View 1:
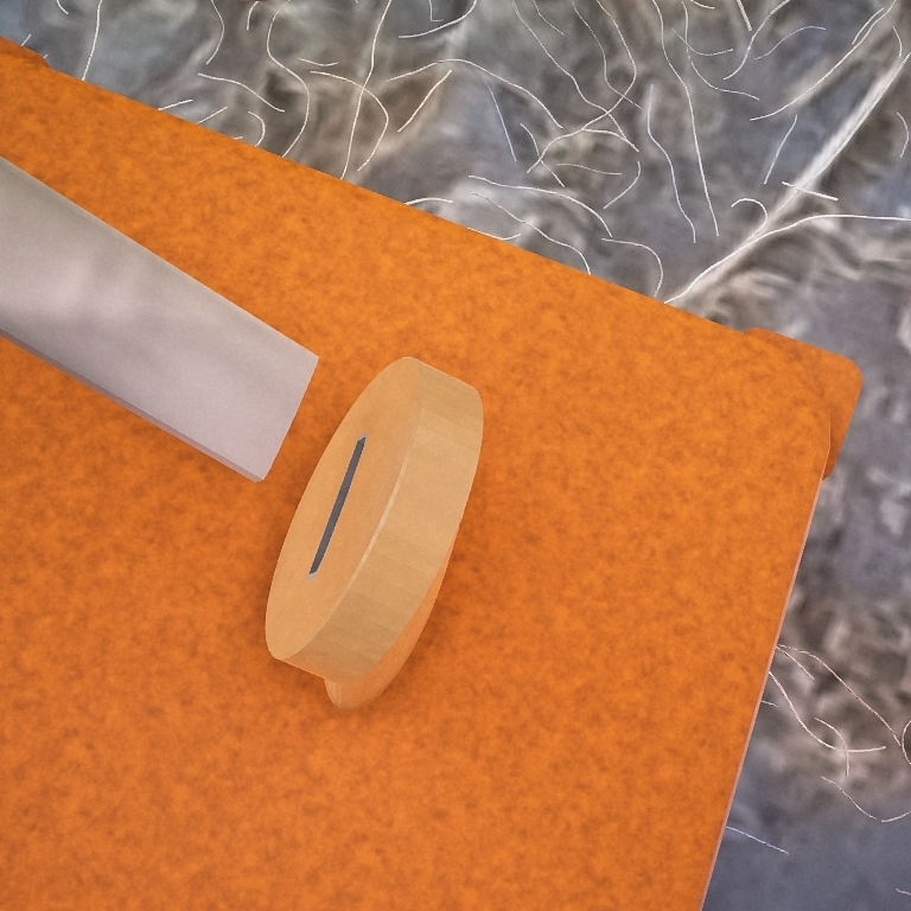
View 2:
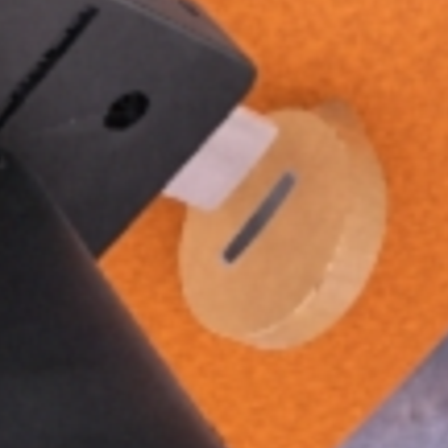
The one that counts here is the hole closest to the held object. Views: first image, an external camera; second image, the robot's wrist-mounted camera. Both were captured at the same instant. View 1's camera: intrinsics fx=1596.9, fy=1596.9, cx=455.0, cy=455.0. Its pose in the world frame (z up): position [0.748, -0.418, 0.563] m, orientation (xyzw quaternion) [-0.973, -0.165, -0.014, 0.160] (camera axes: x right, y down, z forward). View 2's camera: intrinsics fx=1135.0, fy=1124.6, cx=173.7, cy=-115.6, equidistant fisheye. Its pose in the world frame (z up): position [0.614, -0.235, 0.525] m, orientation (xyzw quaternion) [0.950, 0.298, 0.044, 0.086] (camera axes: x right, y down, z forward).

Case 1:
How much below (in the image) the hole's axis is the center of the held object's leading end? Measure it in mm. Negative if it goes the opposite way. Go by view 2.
-10.8

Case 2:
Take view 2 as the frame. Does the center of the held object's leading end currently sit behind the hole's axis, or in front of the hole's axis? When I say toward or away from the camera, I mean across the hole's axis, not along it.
In front

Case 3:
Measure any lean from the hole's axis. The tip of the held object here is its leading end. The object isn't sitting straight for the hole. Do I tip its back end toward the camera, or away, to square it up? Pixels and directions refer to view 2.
Away

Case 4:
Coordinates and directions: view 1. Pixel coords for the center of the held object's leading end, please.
(289, 418)

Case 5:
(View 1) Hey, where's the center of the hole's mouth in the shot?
(339, 504)

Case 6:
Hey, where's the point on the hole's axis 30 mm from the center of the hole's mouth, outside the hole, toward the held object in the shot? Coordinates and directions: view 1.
(201, 441)

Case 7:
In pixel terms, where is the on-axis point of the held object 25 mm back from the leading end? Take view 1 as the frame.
(183, 353)

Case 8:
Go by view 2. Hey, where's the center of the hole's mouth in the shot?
(258, 220)

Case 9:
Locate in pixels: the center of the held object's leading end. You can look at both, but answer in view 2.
(242, 168)

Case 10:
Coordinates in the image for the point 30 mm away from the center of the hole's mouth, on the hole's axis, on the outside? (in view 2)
(172, 185)

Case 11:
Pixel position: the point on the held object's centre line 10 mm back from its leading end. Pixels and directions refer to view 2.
(217, 157)

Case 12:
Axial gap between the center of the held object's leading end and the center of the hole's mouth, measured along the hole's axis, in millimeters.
15.5 mm

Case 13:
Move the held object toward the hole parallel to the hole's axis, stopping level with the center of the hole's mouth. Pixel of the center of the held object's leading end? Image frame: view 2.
(285, 187)

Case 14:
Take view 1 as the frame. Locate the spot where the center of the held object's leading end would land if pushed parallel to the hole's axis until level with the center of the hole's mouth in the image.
(358, 451)

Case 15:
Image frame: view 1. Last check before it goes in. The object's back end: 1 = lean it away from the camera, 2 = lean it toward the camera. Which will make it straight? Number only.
1

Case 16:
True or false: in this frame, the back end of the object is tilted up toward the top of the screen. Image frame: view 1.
True
